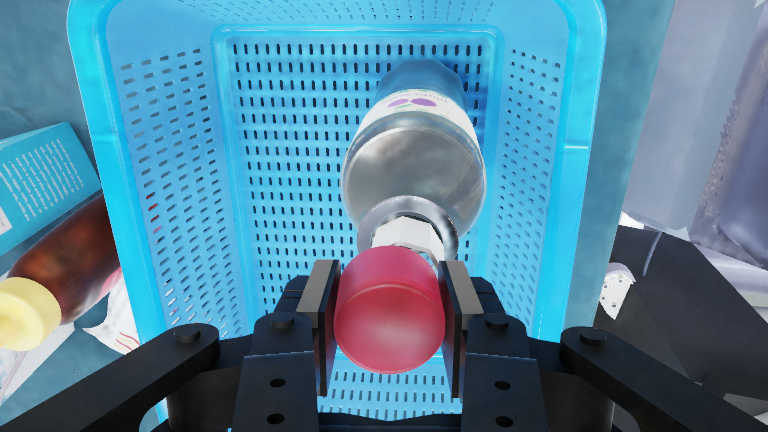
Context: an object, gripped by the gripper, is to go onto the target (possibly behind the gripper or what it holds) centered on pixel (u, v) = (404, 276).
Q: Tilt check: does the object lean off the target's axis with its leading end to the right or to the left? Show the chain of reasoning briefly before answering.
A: Leading end at [388, 290]
20 mm back along its center line: [389, 328]
If it were straight, that would be at [382, 332]
The difference has a component of 6.4 px to the right
At about 3.83 px/mm, that's 6.4 / 3.83 = 1.7 mm
Its tail end leans asin(1.7 / 20) = 5° that way, so its leading end points to the left
So: Left
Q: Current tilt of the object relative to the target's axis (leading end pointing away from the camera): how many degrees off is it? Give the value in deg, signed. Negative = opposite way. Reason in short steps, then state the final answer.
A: Leading end at [388, 290]
20 mm back along its center line: [389, 328]
If it were straight, that would be at [382, 332]
The difference has a component of 3.8 px nearer to the camera
At about 3.14 px/mm, that's 3.8 / 3.14 = 1.2 mm
Its tail end leans asin(1.2 / 20) = 3° that way, so its leading end points further from the camera
So: 3
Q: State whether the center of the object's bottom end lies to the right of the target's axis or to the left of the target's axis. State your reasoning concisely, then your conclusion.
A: Leading end at [388, 290], target at [404, 276]
Gap along the axis ≈ 4.4 mm
Pushed straight on, it lands at [389, 283]
Its miss has a component of 13.7 px to the left
Scale that way ≈ 3.32 px/mm
Offset = 13.7 / 3.32 = 4.1 mm
So: Left
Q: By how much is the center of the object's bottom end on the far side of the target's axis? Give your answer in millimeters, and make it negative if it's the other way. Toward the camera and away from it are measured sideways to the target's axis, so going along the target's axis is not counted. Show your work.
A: Leading end at [388, 290], target at [404, 276]
Gap along the axis ≈ 4.4 mm
Pushed straight on, it lands at [389, 283]
Its miss has a component of 7.8 px further from the camera
Scale that way ≈ 2.85 px/mm
Offset = 7.8 / 2.85 = 2.7 mm
So: 2.7
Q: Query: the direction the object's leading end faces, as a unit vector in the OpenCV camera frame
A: [-0.01, -0.37, 0.93]
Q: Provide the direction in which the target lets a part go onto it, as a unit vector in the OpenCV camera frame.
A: [0.08, -0.41, 0.91]
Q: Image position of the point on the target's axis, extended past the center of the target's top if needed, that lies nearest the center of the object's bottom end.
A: [403, 284]
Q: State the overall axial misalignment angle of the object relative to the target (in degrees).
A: 6
